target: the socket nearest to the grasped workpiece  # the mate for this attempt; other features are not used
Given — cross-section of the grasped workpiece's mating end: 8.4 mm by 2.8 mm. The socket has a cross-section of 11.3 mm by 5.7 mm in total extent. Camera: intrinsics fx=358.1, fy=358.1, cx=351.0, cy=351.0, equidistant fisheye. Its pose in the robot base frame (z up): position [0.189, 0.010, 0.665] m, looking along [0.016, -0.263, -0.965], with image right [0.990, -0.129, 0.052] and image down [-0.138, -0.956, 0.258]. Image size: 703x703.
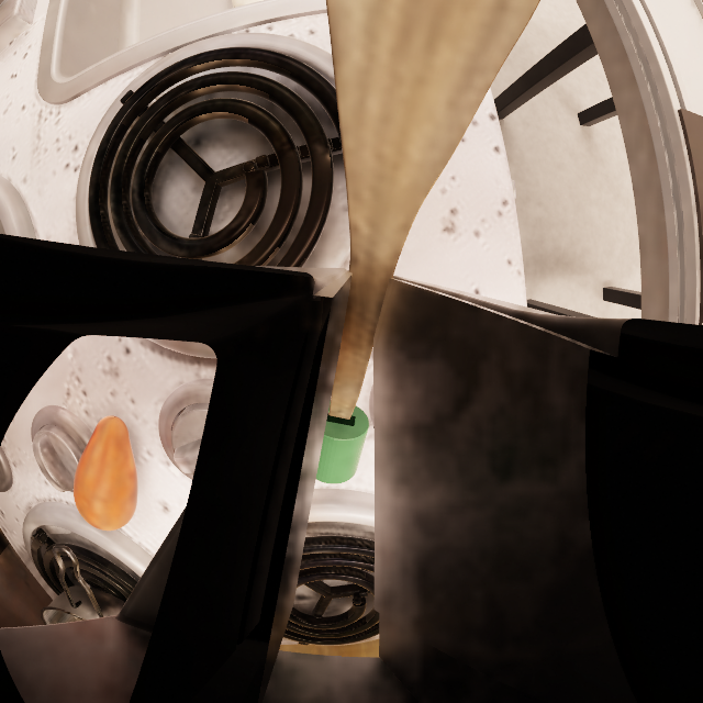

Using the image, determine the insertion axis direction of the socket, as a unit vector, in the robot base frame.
[-0.28, -0.92, -0.26]

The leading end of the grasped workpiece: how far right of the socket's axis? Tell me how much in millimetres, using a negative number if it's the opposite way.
0

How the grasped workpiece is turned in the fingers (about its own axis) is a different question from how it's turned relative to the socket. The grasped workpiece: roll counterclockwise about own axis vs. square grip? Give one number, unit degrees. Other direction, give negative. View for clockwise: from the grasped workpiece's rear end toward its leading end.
-5.7

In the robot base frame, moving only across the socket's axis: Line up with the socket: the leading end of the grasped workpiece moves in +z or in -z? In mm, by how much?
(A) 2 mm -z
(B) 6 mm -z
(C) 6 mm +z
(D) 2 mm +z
A

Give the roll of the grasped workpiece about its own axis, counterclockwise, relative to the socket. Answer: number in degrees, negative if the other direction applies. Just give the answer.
-1.5

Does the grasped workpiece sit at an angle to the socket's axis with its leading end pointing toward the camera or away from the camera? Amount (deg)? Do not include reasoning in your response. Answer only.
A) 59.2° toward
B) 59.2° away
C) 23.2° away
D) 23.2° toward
C

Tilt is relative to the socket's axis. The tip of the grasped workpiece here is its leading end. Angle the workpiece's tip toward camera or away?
toward

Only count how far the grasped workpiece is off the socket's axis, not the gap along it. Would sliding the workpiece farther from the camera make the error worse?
No
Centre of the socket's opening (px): (339, 418)
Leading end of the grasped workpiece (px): (340, 414)
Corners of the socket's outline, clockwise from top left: (325, 410), (355, 416), (354, 426), (323, 420)
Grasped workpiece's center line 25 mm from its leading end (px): (348, 374)
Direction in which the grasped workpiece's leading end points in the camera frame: [-0.12, 0.60, 0.79]
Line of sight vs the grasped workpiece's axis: 27.5°
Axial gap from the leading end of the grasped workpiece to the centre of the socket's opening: 4 mm
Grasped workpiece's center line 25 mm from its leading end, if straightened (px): (352, 352)
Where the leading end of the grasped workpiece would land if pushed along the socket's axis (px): (338, 422)
